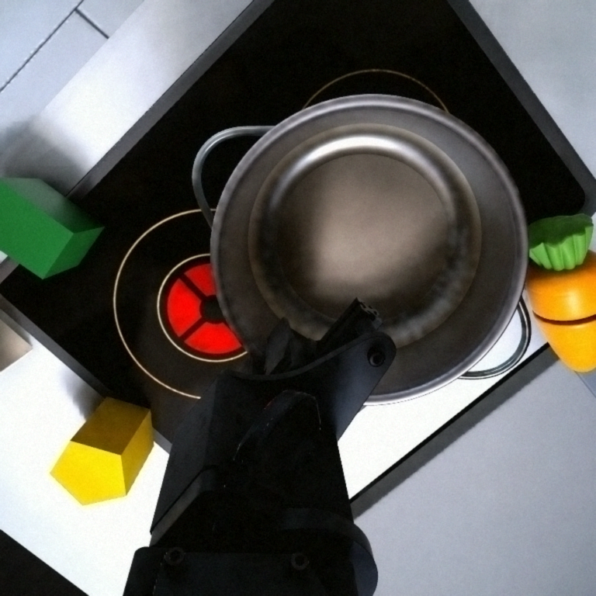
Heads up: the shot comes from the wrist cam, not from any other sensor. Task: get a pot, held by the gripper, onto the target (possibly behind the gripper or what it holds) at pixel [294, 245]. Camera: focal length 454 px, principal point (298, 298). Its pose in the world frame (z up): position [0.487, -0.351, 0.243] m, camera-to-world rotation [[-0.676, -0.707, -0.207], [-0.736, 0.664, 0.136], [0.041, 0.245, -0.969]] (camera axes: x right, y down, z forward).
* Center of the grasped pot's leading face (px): (360, 242)
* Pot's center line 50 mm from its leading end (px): (362, 263)
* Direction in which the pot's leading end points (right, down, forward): [0.12, -0.28, 0.95]
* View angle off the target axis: 8 deg
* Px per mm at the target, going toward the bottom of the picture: 1.9
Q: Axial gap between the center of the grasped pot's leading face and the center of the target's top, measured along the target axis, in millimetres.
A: Can't tell exactly from nearly end-on: probably 3 to 28 mm. A look from the side would help.
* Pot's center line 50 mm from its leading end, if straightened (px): (383, 259)
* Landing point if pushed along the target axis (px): (355, 239)
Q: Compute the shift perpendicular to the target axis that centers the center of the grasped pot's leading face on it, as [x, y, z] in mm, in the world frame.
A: [19.7, 26.0, 0.0]
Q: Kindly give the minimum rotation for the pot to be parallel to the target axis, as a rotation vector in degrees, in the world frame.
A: [8, -4, 0]
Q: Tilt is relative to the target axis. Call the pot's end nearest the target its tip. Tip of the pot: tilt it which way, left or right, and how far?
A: 9° to the left
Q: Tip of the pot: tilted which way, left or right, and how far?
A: 9° to the right
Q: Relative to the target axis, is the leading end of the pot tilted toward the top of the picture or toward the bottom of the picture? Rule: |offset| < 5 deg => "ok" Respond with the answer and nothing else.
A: ok
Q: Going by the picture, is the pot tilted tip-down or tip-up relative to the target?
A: tip-up
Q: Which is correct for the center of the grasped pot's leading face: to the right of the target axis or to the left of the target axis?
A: Right
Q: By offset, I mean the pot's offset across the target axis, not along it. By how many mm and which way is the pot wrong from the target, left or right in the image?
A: 32.5 mm right
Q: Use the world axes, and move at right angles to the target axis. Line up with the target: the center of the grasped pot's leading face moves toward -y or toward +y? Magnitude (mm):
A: +y, 26.0 mm
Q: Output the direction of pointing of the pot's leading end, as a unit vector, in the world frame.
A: [-0.08, -0.14, -0.99]
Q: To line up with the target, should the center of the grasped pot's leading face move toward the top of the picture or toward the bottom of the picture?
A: Down
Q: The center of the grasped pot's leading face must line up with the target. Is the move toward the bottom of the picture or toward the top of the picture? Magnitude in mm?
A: Down, 3.1 mm
